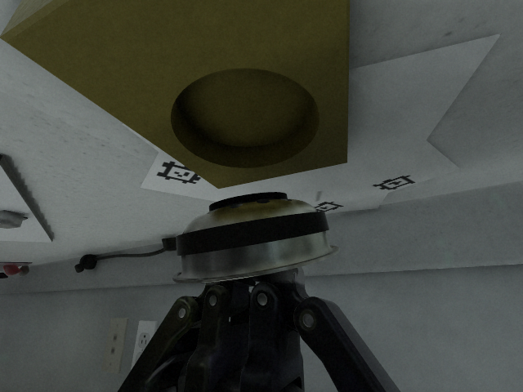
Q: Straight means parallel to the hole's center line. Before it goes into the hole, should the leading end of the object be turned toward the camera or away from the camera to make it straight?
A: away
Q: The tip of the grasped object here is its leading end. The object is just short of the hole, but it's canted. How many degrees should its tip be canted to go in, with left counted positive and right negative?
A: -7°
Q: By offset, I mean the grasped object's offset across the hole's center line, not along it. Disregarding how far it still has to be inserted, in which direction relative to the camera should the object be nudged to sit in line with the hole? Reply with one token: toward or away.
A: toward
